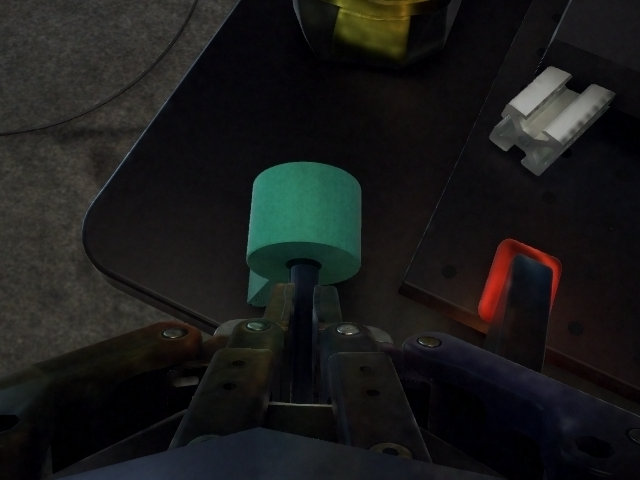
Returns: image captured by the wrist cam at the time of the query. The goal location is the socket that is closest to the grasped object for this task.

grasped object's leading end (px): (304, 270)
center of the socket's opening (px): (303, 265)
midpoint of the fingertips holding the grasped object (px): (302, 315)
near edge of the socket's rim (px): (303, 258)
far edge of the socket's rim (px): (303, 272)
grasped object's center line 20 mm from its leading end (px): (302, 327)
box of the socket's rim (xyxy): [285, 258, 321, 272]
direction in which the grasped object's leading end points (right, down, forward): [0.02, -0.85, 0.52]
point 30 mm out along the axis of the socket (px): (299, 354)
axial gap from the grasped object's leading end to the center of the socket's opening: 3 mm
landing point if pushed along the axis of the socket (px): (304, 263)
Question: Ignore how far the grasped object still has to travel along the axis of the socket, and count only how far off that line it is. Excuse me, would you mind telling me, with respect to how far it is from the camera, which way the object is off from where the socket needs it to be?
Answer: Too near the camera
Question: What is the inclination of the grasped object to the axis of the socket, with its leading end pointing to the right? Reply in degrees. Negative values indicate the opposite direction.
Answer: -1
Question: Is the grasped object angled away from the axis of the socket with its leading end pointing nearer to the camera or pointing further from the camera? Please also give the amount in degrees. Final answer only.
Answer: 6° further
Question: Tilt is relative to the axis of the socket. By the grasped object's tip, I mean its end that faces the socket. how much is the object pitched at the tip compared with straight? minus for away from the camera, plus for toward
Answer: -6°
